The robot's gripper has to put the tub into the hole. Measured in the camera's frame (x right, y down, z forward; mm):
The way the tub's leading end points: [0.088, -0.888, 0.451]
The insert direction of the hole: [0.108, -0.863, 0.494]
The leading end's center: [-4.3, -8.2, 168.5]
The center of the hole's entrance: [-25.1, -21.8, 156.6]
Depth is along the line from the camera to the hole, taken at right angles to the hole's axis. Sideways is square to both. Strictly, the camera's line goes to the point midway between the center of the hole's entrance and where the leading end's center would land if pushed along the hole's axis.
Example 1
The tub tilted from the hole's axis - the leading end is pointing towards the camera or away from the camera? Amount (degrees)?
2.6° towards
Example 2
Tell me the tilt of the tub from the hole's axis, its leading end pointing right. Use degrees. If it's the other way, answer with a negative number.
-1.6
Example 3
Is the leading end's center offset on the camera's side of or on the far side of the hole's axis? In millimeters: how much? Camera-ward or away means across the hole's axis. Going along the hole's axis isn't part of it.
13.0 mm to the far side
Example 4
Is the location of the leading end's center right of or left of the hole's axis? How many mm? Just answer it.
24.1 mm right
